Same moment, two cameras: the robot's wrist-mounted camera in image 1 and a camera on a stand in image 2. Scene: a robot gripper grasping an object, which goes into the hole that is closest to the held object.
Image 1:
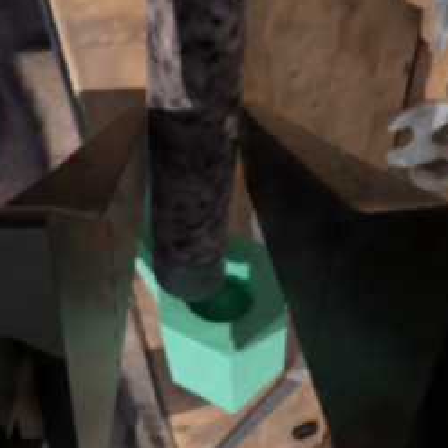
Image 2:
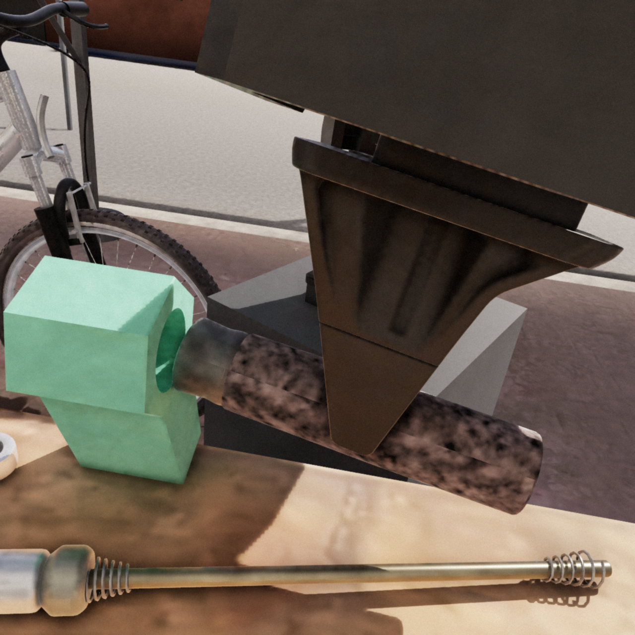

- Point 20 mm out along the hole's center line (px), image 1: (213, 241)
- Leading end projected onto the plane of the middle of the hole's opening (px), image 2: (180, 351)
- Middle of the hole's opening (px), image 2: (171, 350)
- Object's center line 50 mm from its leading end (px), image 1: (192, 133)
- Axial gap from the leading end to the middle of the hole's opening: 2.3 mm

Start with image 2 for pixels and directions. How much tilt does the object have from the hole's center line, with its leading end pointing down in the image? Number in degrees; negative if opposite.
-10

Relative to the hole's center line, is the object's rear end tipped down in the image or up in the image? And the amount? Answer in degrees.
Down, 10°
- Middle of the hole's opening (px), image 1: (217, 281)
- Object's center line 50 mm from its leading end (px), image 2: (350, 411)

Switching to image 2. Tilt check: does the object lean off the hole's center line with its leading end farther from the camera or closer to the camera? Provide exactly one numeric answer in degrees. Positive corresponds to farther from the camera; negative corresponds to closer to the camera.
3
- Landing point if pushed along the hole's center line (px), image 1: (189, 274)
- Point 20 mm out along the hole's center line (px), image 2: (242, 362)
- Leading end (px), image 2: (188, 352)

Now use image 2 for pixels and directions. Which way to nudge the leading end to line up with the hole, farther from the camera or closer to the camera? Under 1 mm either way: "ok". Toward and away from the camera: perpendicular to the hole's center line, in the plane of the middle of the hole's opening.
Closer

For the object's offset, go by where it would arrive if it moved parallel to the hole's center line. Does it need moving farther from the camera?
No.
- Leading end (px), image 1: (188, 270)

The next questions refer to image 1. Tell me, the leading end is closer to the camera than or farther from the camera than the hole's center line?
Farther

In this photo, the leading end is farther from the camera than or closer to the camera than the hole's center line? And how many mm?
Farther, 3.3 mm
